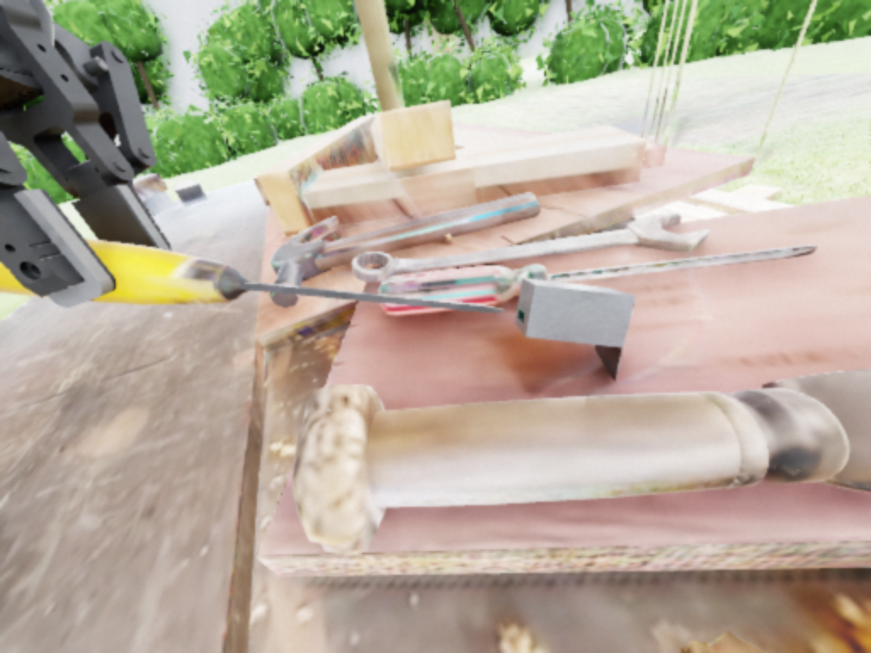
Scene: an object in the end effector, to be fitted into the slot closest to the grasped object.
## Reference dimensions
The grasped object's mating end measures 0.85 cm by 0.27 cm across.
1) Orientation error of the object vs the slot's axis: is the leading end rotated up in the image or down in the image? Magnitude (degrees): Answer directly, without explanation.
Up, 1°
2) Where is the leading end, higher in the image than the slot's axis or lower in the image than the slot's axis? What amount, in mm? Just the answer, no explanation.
Higher, 1 mm
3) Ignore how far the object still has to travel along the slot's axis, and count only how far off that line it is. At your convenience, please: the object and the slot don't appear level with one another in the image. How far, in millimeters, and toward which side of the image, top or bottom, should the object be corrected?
Toward the bottom, 1 mm
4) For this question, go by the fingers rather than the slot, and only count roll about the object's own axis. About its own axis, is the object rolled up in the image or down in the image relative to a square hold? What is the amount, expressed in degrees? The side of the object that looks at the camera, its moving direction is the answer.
Unclear from this view: somewhere between 44° up and 5° up. I'd look again from closer, or from another side.
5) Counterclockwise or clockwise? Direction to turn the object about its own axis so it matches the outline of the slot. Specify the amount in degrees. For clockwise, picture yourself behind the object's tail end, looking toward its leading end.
Hard to tell from this view: somewhere between 27° clockwise and 13° counterclockwise. I'd look again from closer, or from another side.
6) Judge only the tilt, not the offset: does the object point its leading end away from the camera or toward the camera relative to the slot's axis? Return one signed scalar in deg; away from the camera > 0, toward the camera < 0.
0
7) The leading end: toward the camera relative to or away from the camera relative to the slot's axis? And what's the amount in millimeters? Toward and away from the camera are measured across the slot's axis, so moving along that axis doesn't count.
Can't tell exactly from this view: probably between 4 mm toward and 8 mm away. A closer look or another angle would help.
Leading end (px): (503, 310)
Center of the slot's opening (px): (521, 315)
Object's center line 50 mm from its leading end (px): (385, 299)
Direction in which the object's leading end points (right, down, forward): [1.00, 0.10, 0.00]
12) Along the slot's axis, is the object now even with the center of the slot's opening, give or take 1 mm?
No
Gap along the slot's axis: 8 mm
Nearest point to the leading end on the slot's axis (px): (503, 313)
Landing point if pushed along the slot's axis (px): (521, 312)
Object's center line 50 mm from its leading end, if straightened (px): (385, 297)
